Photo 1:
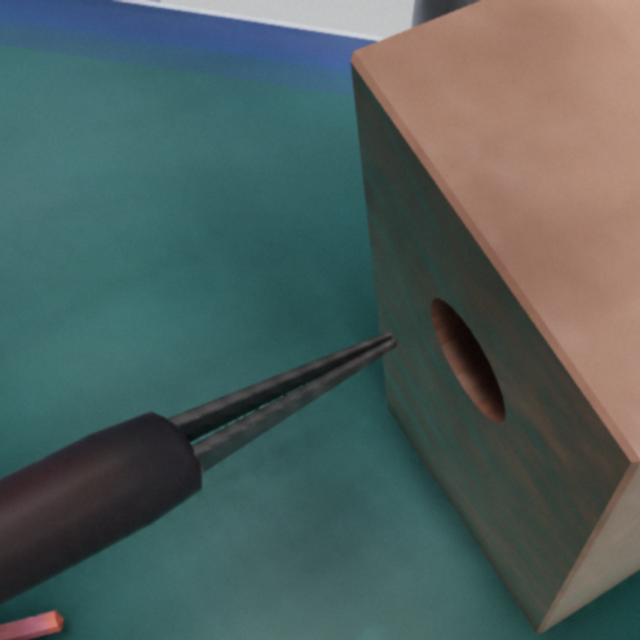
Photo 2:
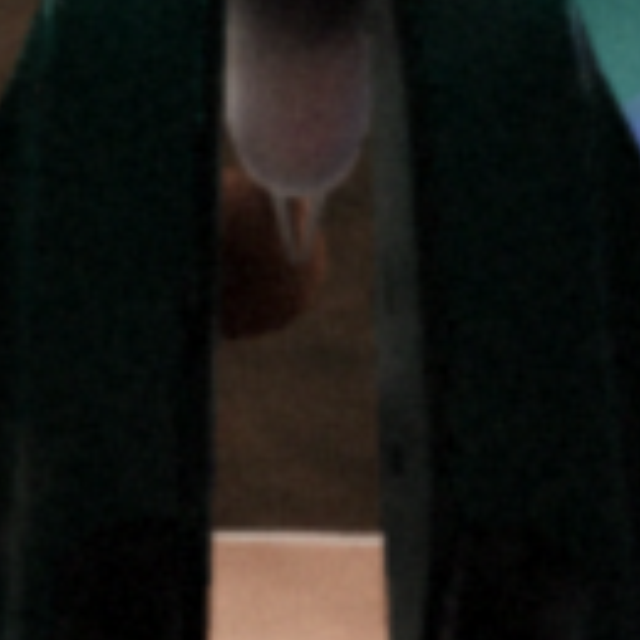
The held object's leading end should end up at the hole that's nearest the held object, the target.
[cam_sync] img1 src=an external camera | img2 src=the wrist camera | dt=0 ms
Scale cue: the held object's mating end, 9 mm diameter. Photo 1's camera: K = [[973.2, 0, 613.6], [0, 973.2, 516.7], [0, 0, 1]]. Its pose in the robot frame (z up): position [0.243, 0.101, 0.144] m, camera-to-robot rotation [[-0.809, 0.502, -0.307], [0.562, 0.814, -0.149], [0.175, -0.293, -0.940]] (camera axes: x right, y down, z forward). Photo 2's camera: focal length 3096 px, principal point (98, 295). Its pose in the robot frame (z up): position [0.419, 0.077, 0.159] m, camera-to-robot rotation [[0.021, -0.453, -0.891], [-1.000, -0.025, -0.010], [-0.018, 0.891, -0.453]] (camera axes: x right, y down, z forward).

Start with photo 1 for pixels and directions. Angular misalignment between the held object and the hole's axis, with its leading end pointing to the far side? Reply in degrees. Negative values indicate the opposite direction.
9.4

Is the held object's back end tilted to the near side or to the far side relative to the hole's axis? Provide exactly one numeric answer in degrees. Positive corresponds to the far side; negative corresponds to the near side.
-9.4

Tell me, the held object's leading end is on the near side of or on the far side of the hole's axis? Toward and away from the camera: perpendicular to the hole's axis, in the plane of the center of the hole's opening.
near side

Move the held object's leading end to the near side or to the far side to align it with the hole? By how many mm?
1.2 mm to the far side

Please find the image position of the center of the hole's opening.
(467, 362)

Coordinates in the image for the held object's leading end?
(393, 338)

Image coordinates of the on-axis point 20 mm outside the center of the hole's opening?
(290, 456)

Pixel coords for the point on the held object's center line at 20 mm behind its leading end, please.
(207, 435)

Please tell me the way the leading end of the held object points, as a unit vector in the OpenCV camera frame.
[0.73, -0.51, 0.45]

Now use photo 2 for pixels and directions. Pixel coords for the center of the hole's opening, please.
(230, 253)

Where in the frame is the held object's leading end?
(297, 257)

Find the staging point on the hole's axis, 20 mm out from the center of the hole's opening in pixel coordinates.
(247, 116)

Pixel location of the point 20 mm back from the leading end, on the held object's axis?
(298, 156)

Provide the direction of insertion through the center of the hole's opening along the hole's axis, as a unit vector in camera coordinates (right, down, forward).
[-0.02, 0.45, 0.89]

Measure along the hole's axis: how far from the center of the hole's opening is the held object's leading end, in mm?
5.8 mm

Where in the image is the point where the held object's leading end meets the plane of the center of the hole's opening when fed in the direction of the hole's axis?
(291, 293)

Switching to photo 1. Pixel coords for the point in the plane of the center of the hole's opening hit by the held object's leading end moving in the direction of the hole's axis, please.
(444, 312)
